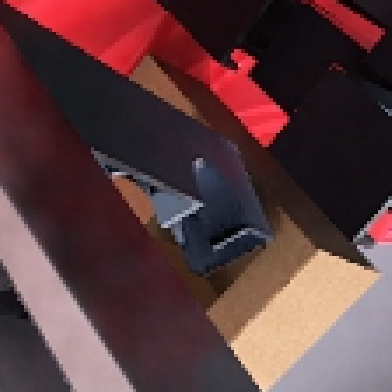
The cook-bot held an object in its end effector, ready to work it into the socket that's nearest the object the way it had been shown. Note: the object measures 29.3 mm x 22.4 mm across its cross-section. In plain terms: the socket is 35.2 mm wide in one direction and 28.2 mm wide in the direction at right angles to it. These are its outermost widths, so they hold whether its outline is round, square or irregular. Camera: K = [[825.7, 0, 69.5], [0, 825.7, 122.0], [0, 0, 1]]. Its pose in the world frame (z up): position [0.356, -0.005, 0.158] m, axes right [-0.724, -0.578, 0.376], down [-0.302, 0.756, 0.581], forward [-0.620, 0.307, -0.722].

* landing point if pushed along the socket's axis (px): x=226, y=212
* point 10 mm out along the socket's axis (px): x=174, y=230
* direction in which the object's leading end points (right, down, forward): [0.63, 0.32, 0.71]
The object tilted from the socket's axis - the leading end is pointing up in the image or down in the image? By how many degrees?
2 degrees down
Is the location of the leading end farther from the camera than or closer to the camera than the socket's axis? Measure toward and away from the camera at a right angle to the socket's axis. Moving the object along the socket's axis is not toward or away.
closer
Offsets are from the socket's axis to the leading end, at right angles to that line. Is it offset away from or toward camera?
Toward
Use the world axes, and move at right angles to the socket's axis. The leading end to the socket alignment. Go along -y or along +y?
+y
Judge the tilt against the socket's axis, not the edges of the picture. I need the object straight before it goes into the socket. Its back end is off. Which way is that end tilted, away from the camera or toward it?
Toward the camera.
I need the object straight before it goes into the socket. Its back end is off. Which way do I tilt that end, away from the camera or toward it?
Away from the camera.
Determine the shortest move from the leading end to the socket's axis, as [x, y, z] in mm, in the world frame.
[0.1, 11.1, -1.2]
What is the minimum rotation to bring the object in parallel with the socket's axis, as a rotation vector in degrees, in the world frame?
[0, 5, 5]
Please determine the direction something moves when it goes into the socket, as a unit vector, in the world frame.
[-1.00, 0.01, 0.00]
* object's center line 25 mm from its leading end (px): x=168, y=184
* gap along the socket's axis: 3.0 mm
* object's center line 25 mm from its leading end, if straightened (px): x=158, y=185
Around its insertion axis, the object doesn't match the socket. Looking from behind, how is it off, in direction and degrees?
Clockwise by 17°
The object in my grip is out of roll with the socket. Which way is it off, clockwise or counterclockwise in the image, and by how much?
Clockwise, by 17°.
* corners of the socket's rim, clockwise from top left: x=199, y=161, x=267, y=246, x=197, y=322, x=138, y=232
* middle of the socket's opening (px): x=198, y=238
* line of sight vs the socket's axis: 40 degrees
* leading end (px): x=219, y=209
